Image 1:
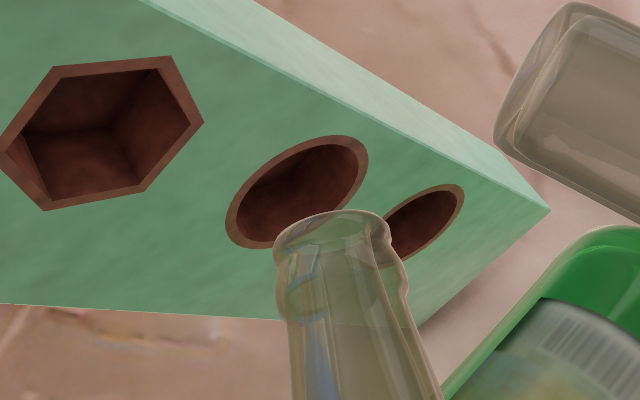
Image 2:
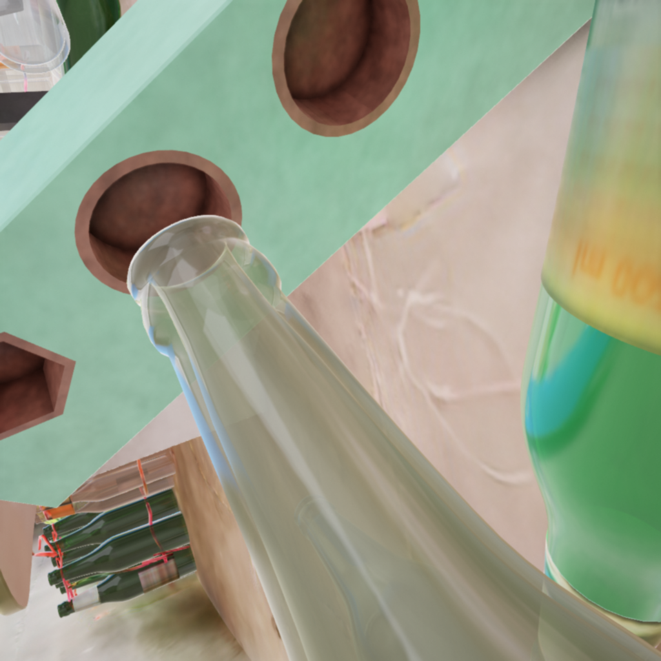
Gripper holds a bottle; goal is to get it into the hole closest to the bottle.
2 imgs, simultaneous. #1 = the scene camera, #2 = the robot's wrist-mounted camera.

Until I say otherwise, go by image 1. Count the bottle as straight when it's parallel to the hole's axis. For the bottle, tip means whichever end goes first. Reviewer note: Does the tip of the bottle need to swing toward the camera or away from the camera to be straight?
The tip needs to swing 2° away from the camera.
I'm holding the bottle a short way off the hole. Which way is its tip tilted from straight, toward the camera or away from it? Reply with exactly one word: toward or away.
toward
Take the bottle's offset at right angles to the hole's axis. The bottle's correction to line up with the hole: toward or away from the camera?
Toward
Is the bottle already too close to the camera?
No
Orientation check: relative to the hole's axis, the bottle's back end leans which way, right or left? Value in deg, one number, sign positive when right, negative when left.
-20
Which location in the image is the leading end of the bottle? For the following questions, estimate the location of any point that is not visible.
(328, 233)
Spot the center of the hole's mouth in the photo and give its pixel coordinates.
(299, 195)
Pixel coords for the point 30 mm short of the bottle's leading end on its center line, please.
(357, 362)
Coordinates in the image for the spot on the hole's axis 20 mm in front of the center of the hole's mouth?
(342, 260)
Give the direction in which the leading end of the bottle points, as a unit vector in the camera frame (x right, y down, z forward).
[-0.19, -0.88, 0.43]
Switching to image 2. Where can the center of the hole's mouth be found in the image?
(164, 229)
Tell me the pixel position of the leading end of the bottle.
(184, 255)
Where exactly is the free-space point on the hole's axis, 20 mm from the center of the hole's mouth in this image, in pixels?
(194, 279)
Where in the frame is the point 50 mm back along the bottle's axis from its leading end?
(308, 453)
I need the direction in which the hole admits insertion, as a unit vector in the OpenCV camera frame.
[-0.50, -0.63, 0.59]
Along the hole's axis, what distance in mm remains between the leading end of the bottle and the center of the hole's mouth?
12 mm
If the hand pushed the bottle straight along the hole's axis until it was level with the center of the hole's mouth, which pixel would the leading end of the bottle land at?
(166, 226)
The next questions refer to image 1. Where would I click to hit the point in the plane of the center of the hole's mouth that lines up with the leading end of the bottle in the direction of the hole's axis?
(302, 194)
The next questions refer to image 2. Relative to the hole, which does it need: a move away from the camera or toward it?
away
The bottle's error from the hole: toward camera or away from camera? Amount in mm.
Toward camera, 1 mm.
